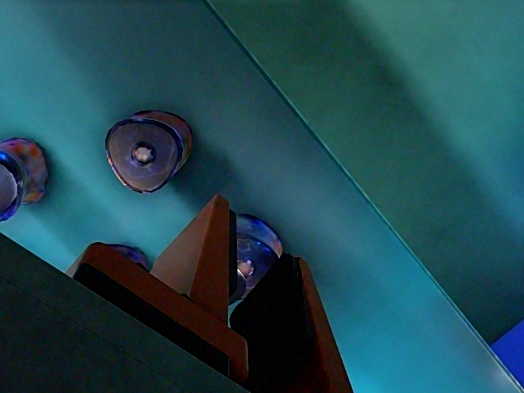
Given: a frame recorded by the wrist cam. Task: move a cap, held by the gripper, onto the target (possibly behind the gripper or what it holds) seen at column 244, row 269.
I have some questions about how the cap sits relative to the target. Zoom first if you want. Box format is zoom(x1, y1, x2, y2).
zoom(120, 90, 370, 340)
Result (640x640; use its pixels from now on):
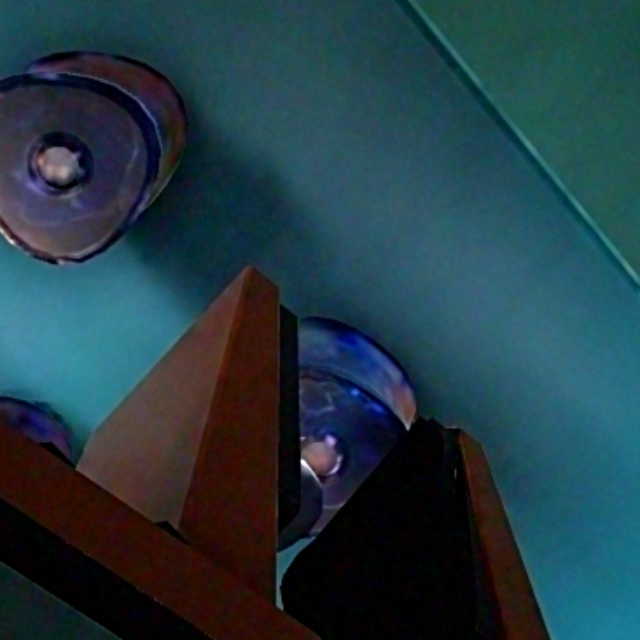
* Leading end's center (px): (234, 492)
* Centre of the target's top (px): (319, 460)
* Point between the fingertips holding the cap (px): (288, 446)
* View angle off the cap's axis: 45°
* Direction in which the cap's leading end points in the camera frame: [0.12, -0.55, 0.83]
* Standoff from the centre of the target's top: 13.7 mm
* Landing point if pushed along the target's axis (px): (246, 443)

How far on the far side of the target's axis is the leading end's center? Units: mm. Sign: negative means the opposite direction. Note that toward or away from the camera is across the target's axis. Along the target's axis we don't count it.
-0.5

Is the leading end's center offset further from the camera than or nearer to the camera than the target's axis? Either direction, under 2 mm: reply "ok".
ok

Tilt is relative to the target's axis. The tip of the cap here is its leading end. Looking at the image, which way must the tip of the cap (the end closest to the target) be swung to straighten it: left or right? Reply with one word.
left

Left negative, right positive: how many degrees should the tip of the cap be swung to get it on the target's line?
-3°

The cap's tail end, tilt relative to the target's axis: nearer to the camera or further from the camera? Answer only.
Further
